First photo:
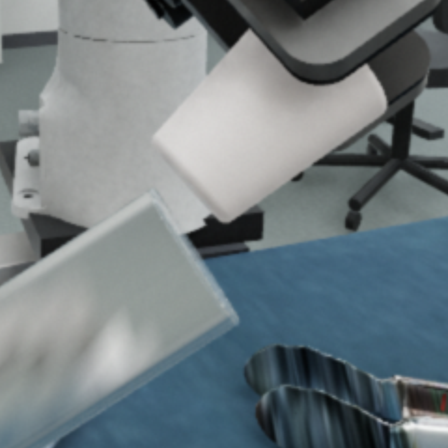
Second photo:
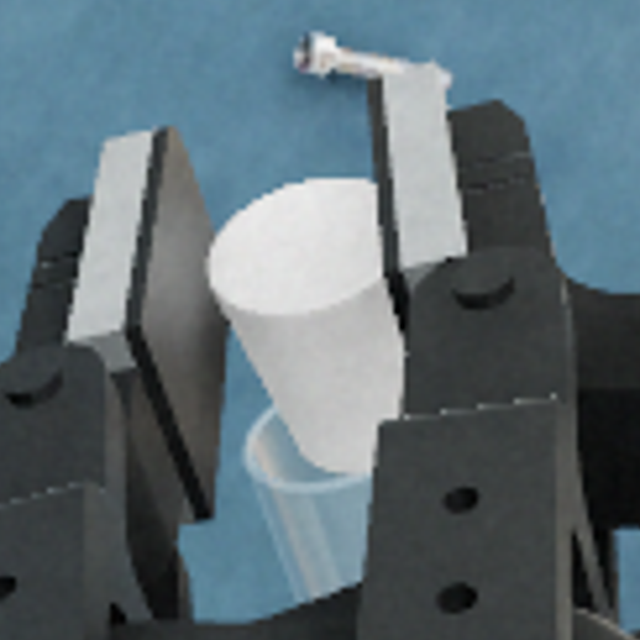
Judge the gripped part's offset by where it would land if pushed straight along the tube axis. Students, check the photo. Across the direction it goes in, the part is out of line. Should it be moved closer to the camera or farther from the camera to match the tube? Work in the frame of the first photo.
Farther

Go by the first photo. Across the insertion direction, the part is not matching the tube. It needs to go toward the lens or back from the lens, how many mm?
Back from the lens, 2.7 mm.

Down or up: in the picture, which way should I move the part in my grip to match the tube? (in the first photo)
down

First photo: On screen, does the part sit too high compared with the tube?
Yes

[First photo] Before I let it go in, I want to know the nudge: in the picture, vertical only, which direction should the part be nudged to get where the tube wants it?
Down

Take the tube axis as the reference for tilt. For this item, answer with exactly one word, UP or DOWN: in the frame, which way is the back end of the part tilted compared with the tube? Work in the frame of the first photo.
UP

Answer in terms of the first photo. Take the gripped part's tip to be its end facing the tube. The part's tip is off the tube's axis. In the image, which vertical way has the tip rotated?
Down
